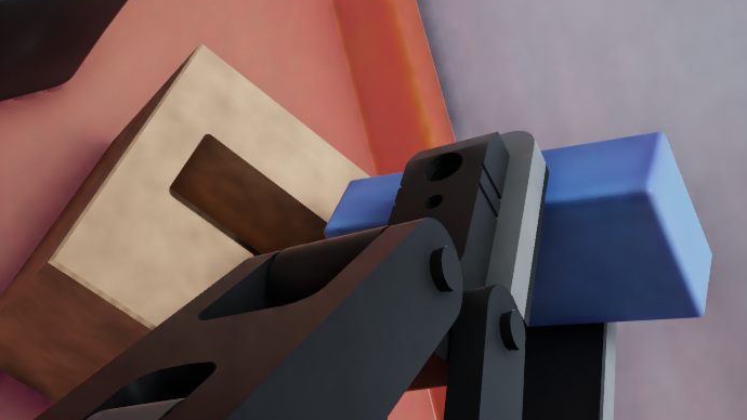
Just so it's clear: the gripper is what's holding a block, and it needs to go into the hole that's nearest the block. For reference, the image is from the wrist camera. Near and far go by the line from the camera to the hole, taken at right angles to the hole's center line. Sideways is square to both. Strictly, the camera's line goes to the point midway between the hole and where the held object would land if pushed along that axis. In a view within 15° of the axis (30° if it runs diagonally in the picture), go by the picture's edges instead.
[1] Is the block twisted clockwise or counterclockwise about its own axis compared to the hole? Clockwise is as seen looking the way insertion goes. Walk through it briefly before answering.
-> Across its leading end, its midline runs from (334, 204) to (405, 309)
Matched to the hole, that would run from (333, 205) to (406, 307)
So it's rolled about 2° clockwise
Answer: clockwise

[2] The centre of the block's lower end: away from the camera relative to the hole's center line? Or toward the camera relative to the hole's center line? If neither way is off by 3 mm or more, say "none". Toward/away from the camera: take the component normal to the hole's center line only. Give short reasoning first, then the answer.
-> Leading end at (371, 258), hole at (255, 211)
Gap along the axis ≈ 5.9 mm
Pushed straight in, it lands at (353, 270)
Its miss has a component of 45.4 px away from the camera
Scale that way ≈ 3.88 px/mm
Offset = 45.4 / 3.88 = 11.7 mm
Answer: away

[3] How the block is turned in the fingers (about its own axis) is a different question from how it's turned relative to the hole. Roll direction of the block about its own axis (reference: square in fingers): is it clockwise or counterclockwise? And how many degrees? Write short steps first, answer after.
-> Across its leading end, its midline runs from (334, 204) to (405, 309)
Square in the fingers, that would run from (334, 204) to (405, 308)
So it's rolled about 0°
Answer: 0°

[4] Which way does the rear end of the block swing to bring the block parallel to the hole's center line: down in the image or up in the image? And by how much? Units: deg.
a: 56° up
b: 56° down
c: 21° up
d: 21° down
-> c

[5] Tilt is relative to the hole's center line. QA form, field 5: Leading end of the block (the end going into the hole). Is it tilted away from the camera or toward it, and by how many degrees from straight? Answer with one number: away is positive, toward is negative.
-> -7°

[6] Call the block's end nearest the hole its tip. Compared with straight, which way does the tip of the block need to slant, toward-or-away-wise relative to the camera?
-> Away from the camera
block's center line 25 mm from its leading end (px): (486, 244)
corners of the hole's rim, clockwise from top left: (205, 130), (334, 227), (306, 292), (166, 192)
